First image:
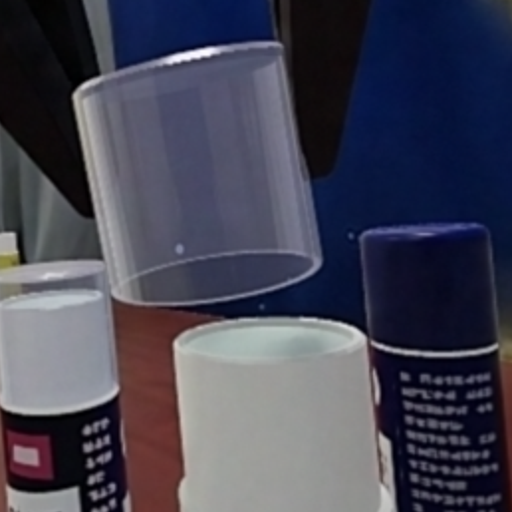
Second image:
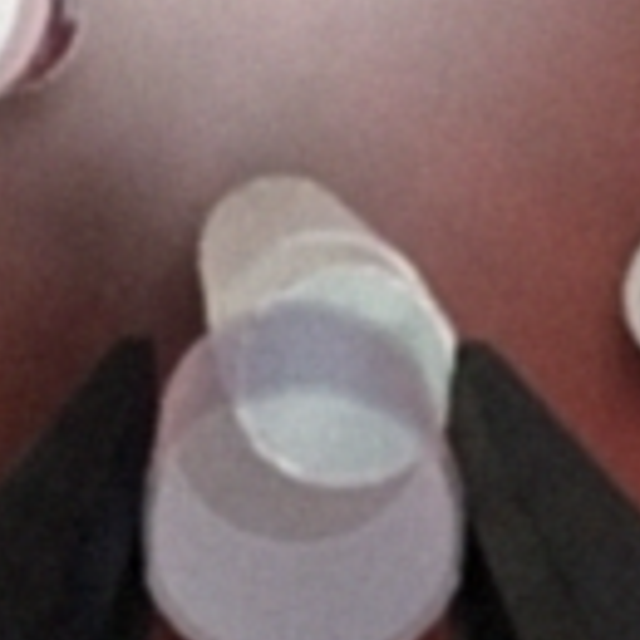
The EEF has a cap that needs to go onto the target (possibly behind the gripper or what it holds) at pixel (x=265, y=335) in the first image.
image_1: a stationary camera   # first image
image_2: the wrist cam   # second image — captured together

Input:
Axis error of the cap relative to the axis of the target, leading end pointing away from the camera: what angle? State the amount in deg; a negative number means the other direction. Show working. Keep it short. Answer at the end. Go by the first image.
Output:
If it were straight, the cap would be seen about 83° from end-on
It's seen about 78° from end-on
Its back end leans 83 - 78 = 5° closer to the camera, so its leading end points farther from the camera
=> +5

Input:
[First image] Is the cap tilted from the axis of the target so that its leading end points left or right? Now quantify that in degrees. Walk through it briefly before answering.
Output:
Leading end at [212, 274]
20 mm back along its center line: [182, 110]
If it were straight, that would be at [196, 110]
The difference has a component of 13.1 px left
At about 8.51 px/mm, that's 13.1 / 8.51 = 1.5 mm
Its back end leans asin(1.5 / 20) = 4° that way, so its leading end points right
=> Right, 4°

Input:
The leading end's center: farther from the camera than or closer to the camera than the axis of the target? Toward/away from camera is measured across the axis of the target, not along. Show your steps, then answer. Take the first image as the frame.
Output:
The first image: leading end at [212, 274], target at [265, 335]
The second image: leading end at [298, 430], target at [347, 378]
Let g be the gap along the axis, d the offset away from the first image's camera, and s the offset to the right in the first image
s ≈ -5.6 mm
In the first image it looks 7.4 mm out along the axis: 0.97 g + 0.23 d + 0.01 s = 7.4
In the second image it looks 2.0 mm out along the axis: 0.25 g - 0.88 d + 0.41 s = 2.0
Solving: g = 8.3 mm, d = -2.5 mm
=> Closer

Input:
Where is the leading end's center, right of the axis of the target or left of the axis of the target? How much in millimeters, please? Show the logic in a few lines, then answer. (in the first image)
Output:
Leading end at [212, 274], target at [265, 335]
Gap along the axis ≈ 8.2 mm
Pushed straight on, it lands at [218, 342]
Its miss has a component of 47.2 px left
Scale that way ≈ 8.46 px/mm
Offset = 47.2 / 8.46 = 5.6 mm
=> Left, 5.6 mm
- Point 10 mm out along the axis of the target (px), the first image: [257, 254]
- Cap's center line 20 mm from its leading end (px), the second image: [302, 517]
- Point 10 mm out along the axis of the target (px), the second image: [360, 403]
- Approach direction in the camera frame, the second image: [-0.05, 0.00, 1.00]
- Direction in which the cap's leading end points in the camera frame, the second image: [0.02, -0.10, 1.00]
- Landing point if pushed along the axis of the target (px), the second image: [291, 408]

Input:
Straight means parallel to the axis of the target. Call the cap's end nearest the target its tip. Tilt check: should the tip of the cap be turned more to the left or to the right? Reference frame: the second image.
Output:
left
